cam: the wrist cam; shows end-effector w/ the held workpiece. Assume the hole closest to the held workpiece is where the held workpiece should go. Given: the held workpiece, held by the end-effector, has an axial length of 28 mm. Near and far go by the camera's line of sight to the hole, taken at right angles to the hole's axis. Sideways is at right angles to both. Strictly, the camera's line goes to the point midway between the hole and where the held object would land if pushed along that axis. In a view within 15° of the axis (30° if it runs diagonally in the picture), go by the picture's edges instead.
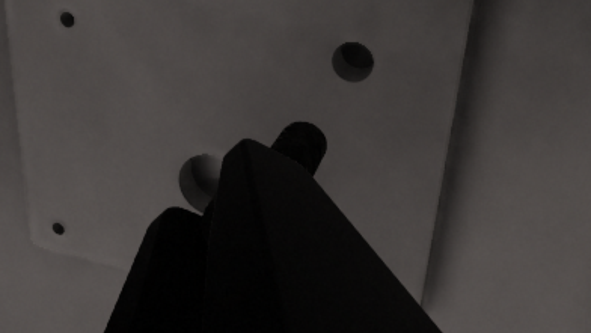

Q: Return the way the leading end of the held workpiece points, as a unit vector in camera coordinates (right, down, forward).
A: [0.25, -0.33, 0.91]

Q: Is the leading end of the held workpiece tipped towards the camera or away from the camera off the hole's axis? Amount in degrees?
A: 0°

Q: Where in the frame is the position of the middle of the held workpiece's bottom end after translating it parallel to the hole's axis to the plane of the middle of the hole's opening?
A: (343, 78)

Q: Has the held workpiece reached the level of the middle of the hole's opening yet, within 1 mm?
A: no

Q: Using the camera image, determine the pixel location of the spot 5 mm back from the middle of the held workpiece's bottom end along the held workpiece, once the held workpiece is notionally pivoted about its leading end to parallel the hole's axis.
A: (295, 155)

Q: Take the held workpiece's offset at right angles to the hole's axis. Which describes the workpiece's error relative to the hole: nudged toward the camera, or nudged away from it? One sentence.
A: It's nudged away from the camera.

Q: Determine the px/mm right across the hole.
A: 4.6

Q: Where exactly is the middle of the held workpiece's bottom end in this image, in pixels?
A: (303, 142)

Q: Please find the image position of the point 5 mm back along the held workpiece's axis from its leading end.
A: (295, 155)

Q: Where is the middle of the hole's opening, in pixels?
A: (352, 62)
